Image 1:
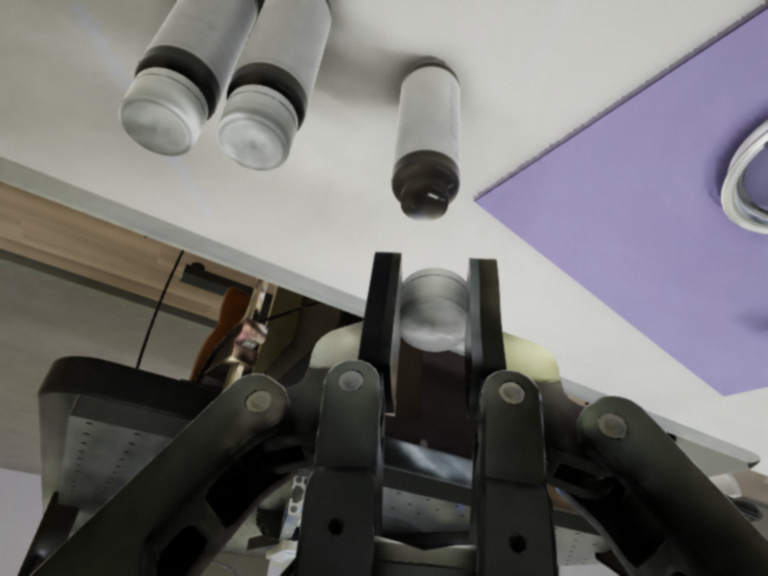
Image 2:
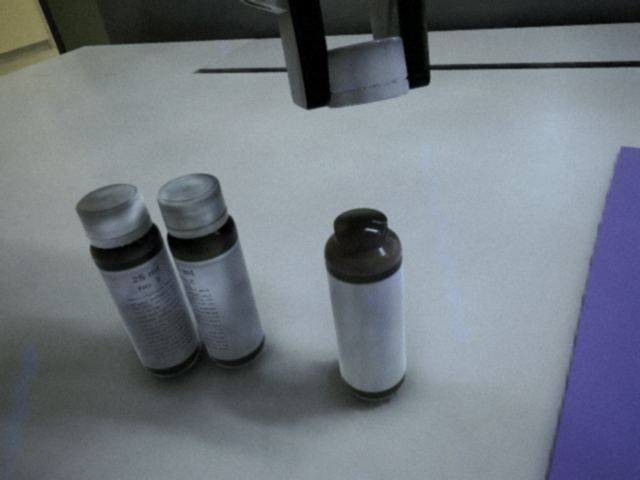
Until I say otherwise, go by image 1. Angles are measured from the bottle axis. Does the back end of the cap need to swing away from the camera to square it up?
Yes

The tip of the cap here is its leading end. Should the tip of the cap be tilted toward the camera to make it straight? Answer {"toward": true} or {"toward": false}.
{"toward": true}

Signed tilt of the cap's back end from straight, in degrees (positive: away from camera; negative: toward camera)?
-15.5°

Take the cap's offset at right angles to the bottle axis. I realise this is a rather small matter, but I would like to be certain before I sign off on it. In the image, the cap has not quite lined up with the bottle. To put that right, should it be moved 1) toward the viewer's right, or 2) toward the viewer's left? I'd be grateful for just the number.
2

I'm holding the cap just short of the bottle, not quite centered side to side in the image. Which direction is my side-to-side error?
Rightward.

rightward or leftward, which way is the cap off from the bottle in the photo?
rightward
